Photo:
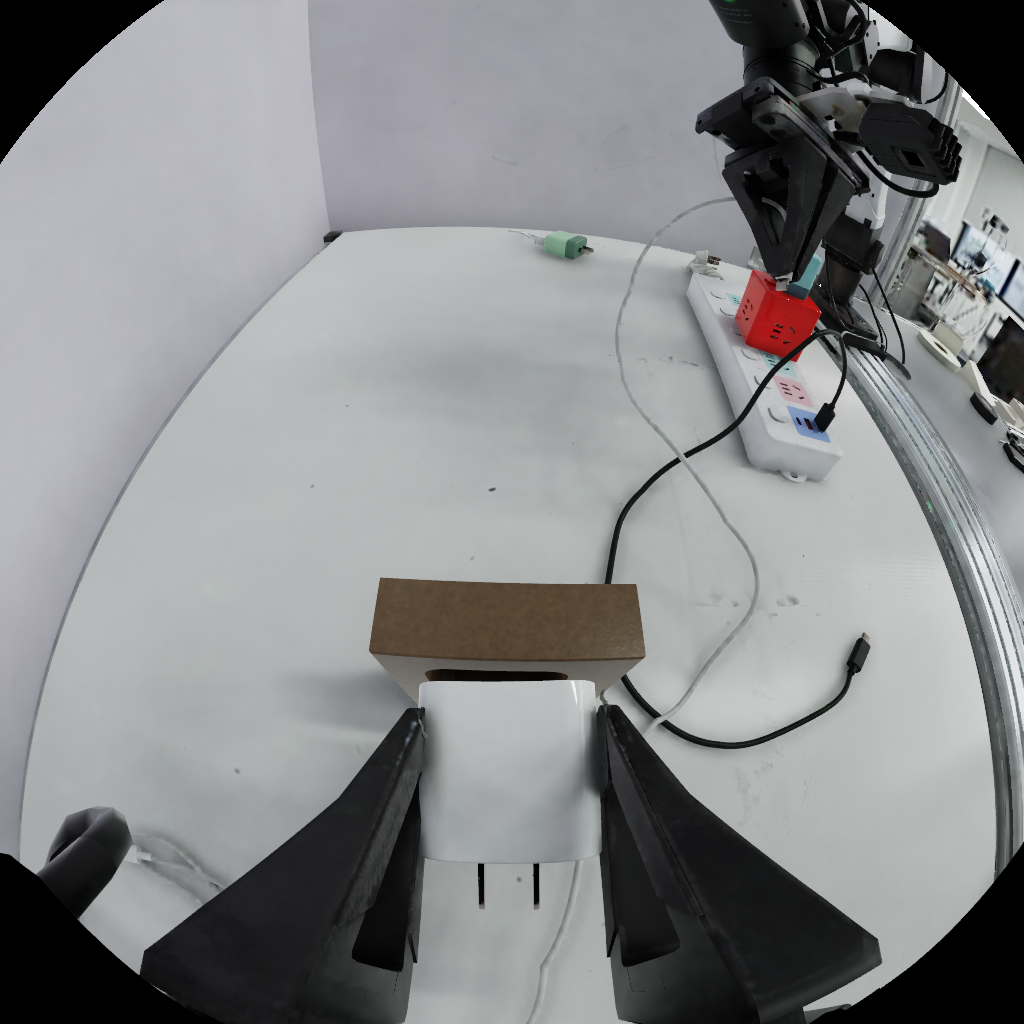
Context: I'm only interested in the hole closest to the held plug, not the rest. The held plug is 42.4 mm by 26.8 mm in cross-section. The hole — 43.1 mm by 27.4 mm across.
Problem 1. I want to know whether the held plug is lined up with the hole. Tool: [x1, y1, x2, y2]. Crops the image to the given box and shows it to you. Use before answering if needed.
[360, 510, 810, 960]
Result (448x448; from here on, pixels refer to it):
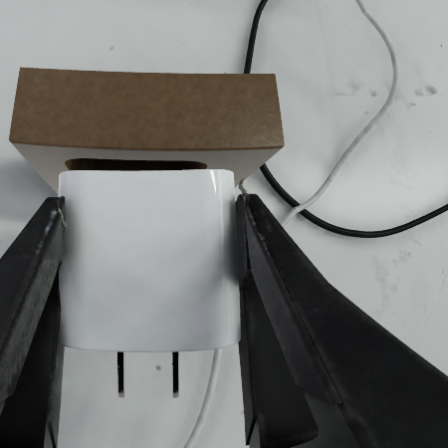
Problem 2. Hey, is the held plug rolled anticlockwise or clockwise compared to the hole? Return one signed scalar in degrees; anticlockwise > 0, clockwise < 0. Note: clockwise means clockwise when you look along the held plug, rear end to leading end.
4
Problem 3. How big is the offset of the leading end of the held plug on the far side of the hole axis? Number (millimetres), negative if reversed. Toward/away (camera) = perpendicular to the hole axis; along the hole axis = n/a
-24.0
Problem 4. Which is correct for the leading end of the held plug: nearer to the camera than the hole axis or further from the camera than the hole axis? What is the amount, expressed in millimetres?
nearer, 24.0 mm
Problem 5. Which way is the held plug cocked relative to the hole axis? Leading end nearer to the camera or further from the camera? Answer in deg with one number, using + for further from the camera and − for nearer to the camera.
-3
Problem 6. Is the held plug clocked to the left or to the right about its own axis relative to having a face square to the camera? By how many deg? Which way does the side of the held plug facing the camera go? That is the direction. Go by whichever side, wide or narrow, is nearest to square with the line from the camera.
left, 2°
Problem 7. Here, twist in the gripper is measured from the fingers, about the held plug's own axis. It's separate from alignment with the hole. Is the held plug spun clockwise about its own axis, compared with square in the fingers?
no
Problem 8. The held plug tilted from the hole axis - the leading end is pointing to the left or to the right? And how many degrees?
left, 1°
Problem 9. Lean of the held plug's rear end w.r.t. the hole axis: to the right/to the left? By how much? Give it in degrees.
right, 1°
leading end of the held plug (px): [146, 178]
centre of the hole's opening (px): [135, 170]
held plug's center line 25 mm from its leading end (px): [147, 275]
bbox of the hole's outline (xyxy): [64, 158, 206, 179]
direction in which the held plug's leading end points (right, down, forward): [-0.01, -0.85, 0.53]
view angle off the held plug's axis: 82°
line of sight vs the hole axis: 77°
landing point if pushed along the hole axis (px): [147, 150]
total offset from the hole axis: 24.2 mm
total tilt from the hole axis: 3°
